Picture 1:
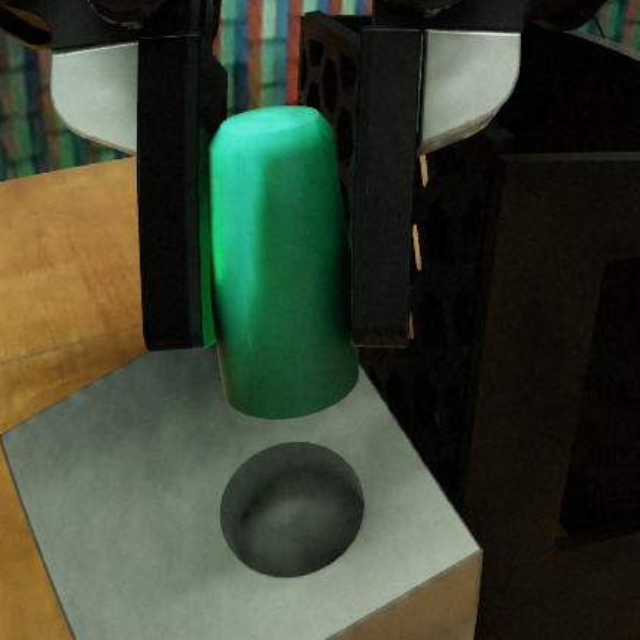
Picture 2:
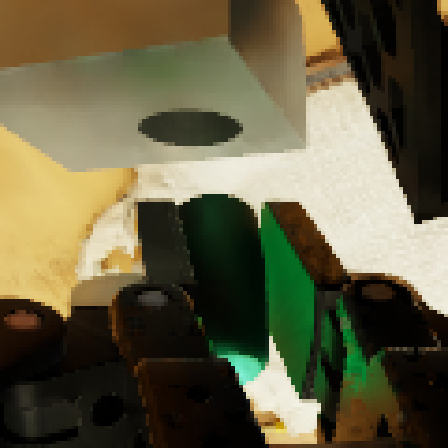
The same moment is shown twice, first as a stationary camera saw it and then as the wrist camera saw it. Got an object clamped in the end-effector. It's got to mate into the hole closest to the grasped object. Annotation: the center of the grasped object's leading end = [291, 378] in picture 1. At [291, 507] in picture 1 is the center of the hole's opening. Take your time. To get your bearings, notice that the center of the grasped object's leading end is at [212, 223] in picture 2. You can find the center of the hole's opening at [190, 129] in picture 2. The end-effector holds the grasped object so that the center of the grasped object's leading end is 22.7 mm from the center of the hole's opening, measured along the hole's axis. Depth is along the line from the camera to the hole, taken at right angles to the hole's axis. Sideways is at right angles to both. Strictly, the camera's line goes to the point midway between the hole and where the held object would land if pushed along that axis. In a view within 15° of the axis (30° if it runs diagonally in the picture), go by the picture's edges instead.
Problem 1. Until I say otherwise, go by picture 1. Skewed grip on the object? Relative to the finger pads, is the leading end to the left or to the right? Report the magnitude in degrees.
Right, 3.4 degrees
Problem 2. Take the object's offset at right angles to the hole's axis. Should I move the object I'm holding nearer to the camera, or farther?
I should move it nearer.
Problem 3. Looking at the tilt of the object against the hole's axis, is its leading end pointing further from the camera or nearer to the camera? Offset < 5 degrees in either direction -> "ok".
Nearer
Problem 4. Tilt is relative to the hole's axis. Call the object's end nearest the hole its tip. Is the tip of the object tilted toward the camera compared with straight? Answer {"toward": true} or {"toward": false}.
{"toward": true}
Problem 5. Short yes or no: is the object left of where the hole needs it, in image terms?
No
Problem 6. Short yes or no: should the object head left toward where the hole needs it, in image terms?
Yes
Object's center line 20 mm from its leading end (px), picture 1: [270, 236]
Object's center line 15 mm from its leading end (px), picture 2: [216, 285]
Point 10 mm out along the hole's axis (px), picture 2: [189, 174]
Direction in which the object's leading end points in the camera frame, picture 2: [0.05, -0.70, 0.71]
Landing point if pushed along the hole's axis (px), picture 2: [214, 115]
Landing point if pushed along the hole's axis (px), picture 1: [316, 454]
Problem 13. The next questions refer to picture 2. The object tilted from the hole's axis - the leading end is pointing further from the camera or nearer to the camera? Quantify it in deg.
Further, 26.1 degrees
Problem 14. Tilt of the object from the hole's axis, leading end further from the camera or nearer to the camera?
Further
